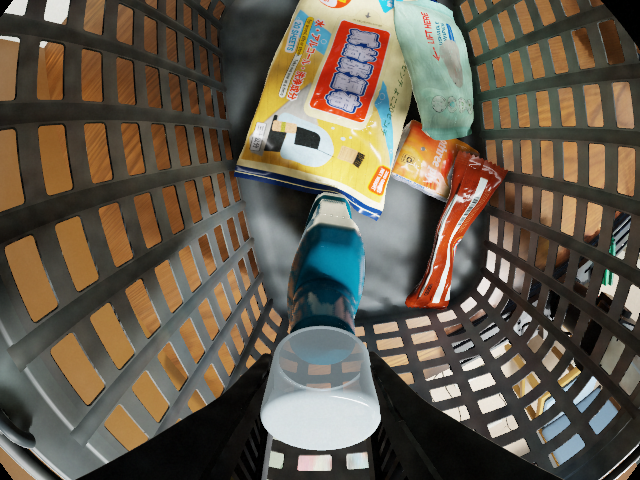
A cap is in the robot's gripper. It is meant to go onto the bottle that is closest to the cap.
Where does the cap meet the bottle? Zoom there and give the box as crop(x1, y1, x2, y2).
crop(260, 290, 450, 480)
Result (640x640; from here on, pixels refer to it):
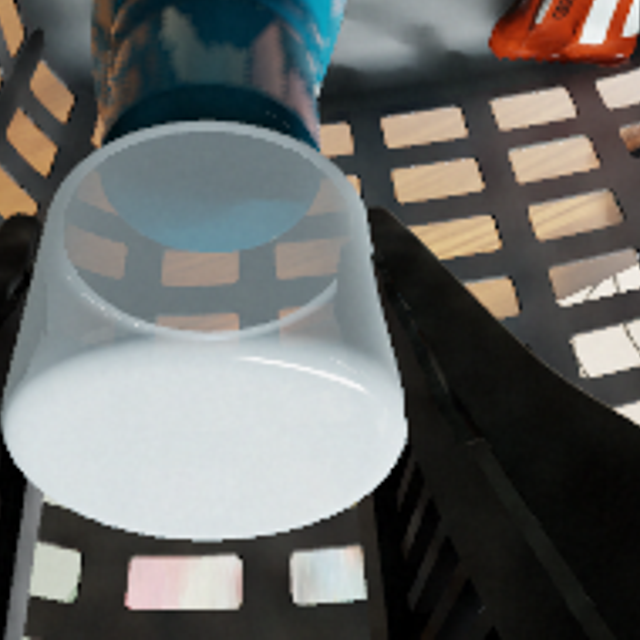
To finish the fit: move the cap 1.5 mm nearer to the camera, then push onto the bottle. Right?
Not yet. That move goes the wrong way. Move the cap 1.5 mm further from the camera. Then guide it straight on.
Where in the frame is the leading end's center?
(207, 242)
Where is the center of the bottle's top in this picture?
(210, 181)
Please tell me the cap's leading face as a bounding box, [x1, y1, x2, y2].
[46, 117, 368, 340]
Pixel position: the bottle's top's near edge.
(214, 90)
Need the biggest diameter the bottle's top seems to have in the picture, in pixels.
224 px
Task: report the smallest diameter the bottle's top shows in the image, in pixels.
167 px
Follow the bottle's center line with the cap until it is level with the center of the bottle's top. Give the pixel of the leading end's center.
(210, 171)
